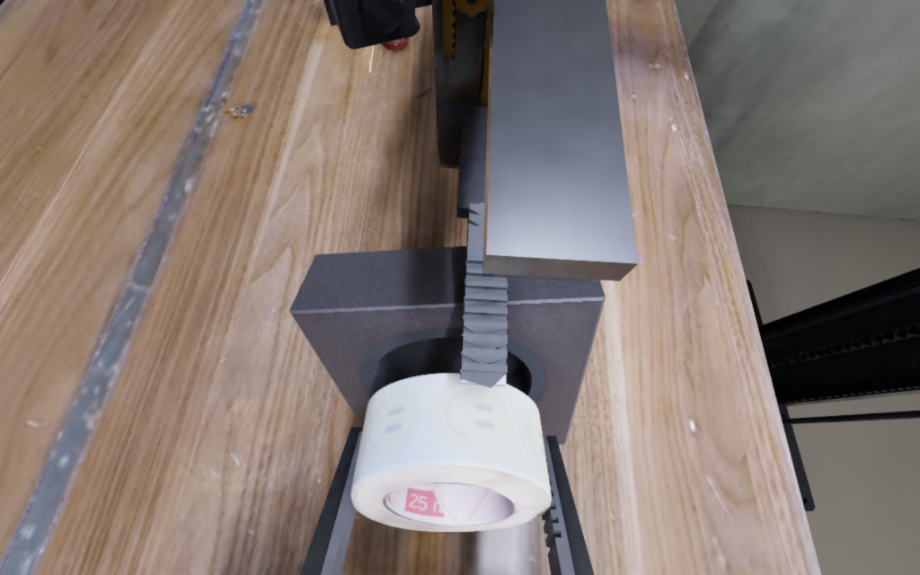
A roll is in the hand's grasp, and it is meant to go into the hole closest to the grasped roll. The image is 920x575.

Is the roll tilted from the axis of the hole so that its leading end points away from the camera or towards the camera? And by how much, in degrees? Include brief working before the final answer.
Leading end at (451, 419)
30 mm back along its center line: (448, 506)
If it were straight, that would be at (448, 506)
The difference has a component of 0.2 px towards the camera
At about 0.87 px/mm, that's 0.2 / 0.87 = 0.2 mm
Its tail end leans asin(0.2 / 30) = 0° that way
=> 0 degrees
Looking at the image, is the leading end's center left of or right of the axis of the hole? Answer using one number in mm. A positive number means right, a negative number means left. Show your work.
Leading end at (451, 419), hole at (451, 386)
Gap along the axis ≈ 16.3 mm
Pushed straight in, it lands at (453, 382)
Its miss has a component of 1.7 px right
Scale that way ≈ 2.37 px/mm
Offset = 1.7 / 2.37 = 0.7 mm
=> 0.7
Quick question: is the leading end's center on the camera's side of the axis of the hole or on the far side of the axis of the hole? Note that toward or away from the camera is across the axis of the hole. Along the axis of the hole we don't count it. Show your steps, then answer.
Leading end at (451, 419), hole at (451, 386)
Gap along the axis ≈ 16.3 mm
Pushed straight in, it lands at (453, 382)
Its miss has a component of 3.9 px towards the camera
Scale that way ≈ 1.24 px/mm
Offset = 3.9 / 1.24 = 3.1 mm
=> camera's side
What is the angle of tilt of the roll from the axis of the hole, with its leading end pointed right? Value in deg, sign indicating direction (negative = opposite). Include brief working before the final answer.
Leading end at (451, 419)
30 mm back along its center line: (448, 506)
If it were straight, that would be at (448, 506)
The difference has a component of 0.3 px right
At about 3.03 px/mm, that's 0.3 / 3.03 = 0.1 mm
Its tail end leans asin(0.1 / 30) = 0° that way
=> 0
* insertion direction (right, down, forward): [0.02, -0.70, 0.71]
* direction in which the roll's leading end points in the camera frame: [0.02, -0.70, 0.71]
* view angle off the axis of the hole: 60 degrees
